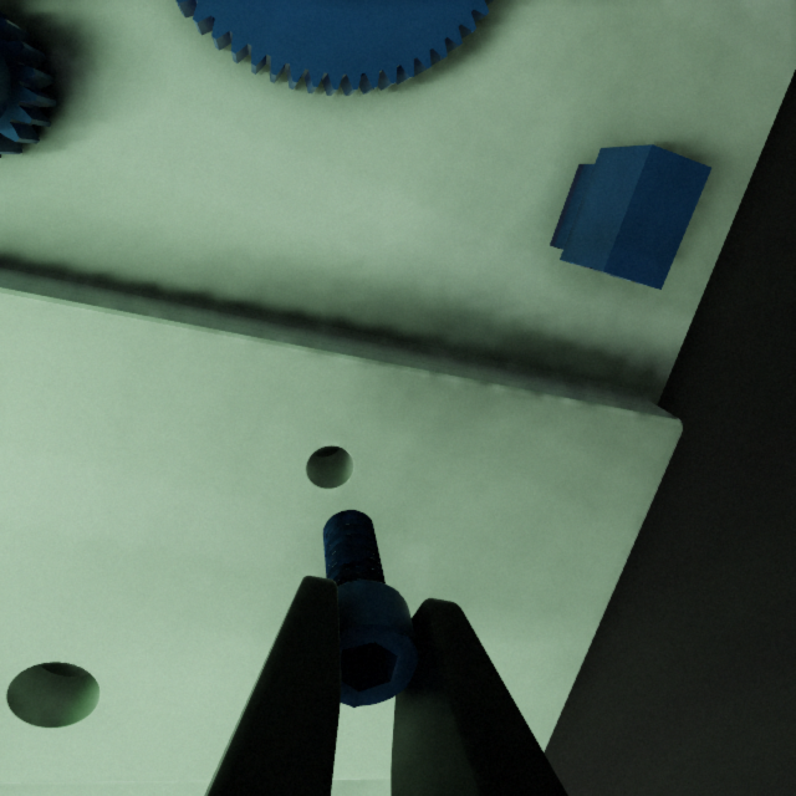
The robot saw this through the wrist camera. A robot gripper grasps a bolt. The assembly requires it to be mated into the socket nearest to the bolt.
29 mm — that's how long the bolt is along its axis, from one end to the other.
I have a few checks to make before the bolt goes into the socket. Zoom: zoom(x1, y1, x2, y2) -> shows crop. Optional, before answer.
zoom(200, 430, 550, 780)
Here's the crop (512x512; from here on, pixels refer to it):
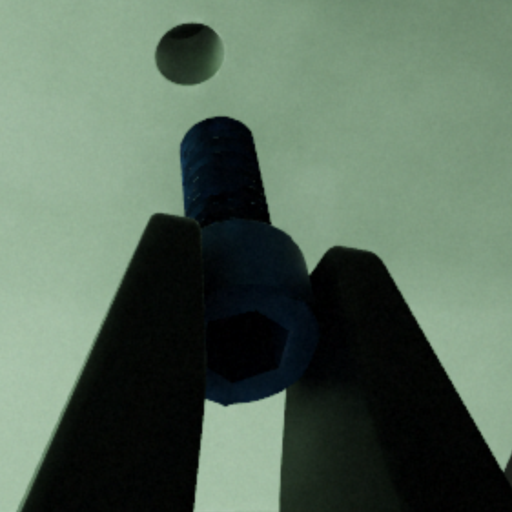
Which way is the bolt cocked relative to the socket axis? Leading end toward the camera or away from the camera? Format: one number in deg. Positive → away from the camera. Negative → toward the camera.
-0.3
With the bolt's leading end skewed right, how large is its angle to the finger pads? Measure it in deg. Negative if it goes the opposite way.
0.6
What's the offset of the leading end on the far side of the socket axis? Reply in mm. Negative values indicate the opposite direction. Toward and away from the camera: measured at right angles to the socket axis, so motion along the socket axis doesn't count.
-0.2
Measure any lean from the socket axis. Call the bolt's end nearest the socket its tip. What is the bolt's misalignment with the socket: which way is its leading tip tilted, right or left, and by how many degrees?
Right, 3.9 degrees
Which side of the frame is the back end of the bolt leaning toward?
Left
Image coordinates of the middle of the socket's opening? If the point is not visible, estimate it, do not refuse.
[190, 54]
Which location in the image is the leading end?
[216, 145]
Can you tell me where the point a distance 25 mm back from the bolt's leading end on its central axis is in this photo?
[238, 315]
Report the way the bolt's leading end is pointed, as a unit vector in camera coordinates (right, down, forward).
[-0.15, -0.37, 0.92]
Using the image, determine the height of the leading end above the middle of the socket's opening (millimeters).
22.5 mm
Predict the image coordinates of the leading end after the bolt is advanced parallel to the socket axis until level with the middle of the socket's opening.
[193, 52]
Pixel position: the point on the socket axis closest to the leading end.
[213, 148]
